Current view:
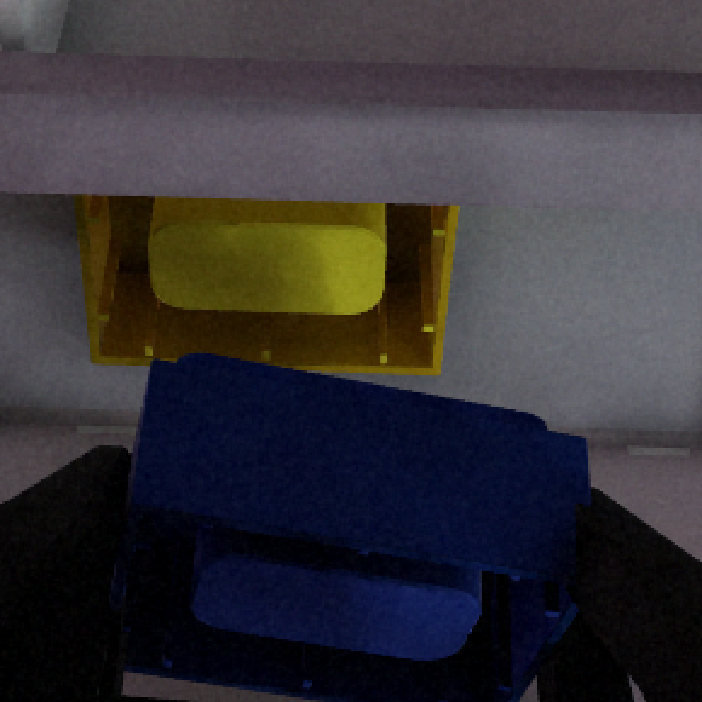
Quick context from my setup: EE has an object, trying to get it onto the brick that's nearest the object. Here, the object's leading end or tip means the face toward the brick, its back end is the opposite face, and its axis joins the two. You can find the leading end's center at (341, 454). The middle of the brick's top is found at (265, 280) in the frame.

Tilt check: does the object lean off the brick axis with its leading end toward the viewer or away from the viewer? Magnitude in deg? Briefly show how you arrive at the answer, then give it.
If it were straight, the object would be seen about 46° from end-on
It's seen about 51° from end-on
Its back end leans 51 - 46 = 5° away from the viewer, so its leading end points toward the viewer
=> 5° toward

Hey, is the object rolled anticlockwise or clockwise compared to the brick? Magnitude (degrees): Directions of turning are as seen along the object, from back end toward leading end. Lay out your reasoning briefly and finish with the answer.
Across its leading end, its midline runs from (159, 422) to (517, 485)
Matched to the brick, that would run from (158, 444) to (525, 463)
So it's rolled about 11° clockwise
=> 11° clockwise

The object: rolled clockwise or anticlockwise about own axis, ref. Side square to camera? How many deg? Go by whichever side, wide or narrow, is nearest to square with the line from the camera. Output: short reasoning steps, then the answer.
Across its leading end, its midline runs from (159, 422) to (517, 485)
Square to the camera, that would run from (158, 445) to (526, 463)
So it's rolled about 12° clockwise
=> 12° clockwise

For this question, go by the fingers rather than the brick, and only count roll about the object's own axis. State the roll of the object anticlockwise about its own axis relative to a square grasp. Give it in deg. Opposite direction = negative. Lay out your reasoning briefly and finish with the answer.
Across its leading end, its midline runs from (159, 422) to (517, 485)
Square in the fingers, that would run from (157, 438) to (524, 469)
So it's rolled about 8° clockwise
=> -8

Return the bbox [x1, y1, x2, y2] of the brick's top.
[68, 170, 463, 377]

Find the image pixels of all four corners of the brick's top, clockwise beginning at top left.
(68, 170), (463, 184), (441, 377), (89, 365)

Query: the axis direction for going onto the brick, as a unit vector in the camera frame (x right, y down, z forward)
[0.02, -0.74, 0.67]

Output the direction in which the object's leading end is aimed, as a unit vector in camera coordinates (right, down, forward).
[0.04, -0.80, 0.60]

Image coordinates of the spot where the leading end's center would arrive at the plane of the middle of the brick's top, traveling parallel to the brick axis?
(344, 279)

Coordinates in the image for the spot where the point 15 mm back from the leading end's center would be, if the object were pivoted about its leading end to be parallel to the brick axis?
(340, 552)

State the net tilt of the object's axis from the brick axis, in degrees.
6
